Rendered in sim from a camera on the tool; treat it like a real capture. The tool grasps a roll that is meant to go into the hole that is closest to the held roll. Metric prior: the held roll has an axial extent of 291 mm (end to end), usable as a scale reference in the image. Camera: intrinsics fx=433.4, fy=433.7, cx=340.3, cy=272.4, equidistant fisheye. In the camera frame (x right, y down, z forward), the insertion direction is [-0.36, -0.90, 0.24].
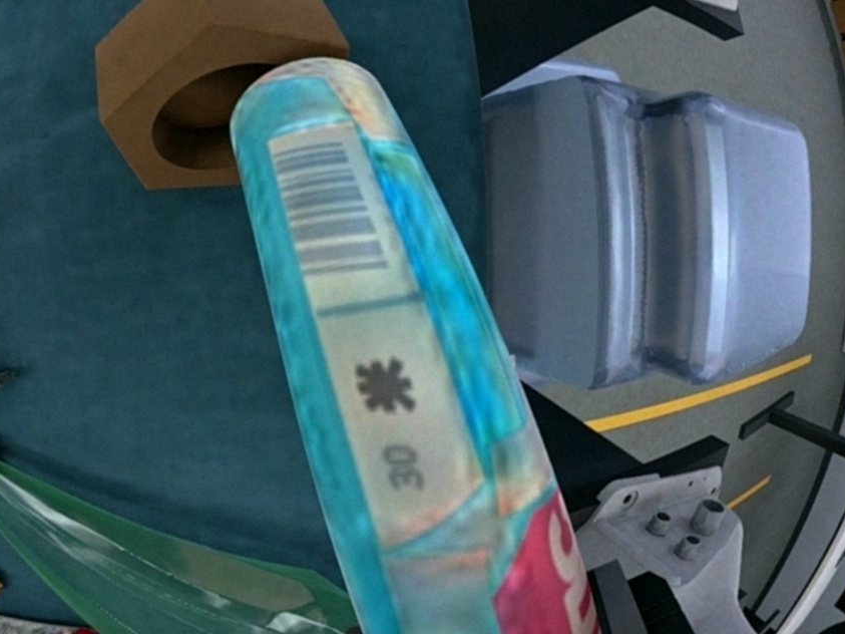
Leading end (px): (308, 116)
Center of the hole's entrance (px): (235, 122)
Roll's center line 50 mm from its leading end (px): (359, 258)
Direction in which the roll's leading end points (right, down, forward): [-0.27, -0.85, 0.45]
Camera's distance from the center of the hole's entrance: 13.2 cm
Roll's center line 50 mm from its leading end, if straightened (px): (373, 270)
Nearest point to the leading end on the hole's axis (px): (240, 138)
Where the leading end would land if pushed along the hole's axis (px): (301, 101)

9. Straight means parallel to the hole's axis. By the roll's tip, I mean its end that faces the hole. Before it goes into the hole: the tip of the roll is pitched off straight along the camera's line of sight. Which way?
Away from the lens

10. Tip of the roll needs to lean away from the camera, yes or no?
No

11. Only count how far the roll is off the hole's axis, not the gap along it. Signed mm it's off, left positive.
-21 mm

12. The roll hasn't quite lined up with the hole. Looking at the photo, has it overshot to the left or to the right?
It has overshot to the right.

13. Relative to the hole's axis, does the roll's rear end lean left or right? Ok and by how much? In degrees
Left, 4°

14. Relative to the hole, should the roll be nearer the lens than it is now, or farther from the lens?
Nearer
